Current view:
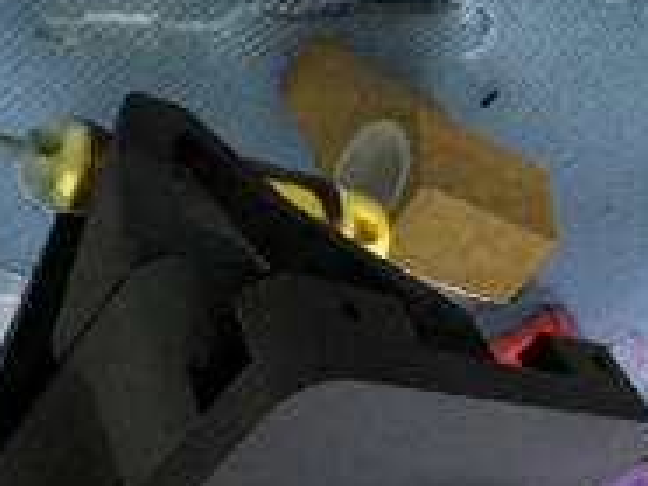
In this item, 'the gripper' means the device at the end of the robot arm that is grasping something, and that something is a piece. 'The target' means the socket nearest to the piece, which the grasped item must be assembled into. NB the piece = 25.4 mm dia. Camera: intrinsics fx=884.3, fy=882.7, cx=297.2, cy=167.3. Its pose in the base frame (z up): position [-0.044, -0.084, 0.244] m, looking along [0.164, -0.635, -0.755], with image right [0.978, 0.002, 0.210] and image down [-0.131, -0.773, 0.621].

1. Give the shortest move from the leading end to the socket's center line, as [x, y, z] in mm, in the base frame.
[2.5, 3.7, -22.2]

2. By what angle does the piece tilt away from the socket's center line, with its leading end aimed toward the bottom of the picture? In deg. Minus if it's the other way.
-4

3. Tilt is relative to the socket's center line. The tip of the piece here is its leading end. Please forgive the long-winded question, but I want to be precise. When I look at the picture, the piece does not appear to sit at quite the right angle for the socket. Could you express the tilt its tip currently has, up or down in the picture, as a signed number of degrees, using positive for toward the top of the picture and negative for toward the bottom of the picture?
+4°

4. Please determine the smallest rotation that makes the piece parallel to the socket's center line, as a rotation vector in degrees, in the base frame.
[-4, -6, -1]

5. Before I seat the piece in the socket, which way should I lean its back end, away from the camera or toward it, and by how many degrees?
Away from the camera, by 6 degrees.

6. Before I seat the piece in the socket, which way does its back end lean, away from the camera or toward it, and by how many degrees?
Toward the camera, by 6 degrees.

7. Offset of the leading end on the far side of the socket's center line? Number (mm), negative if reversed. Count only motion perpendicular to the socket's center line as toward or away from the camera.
-16.9

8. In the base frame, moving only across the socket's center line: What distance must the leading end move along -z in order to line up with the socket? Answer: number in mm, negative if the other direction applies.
22.2

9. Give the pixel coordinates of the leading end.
[373, 243]

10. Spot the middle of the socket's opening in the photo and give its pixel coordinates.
[368, 177]

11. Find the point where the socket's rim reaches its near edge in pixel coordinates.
[397, 187]

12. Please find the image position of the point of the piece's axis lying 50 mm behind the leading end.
[202, 200]

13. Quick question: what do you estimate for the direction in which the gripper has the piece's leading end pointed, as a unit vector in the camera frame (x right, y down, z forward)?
[0.78, 0.23, 0.58]

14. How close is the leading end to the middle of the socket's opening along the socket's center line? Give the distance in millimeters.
2.8 mm

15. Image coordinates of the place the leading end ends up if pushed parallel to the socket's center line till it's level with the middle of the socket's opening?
[382, 246]

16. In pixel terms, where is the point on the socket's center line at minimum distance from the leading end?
[360, 174]
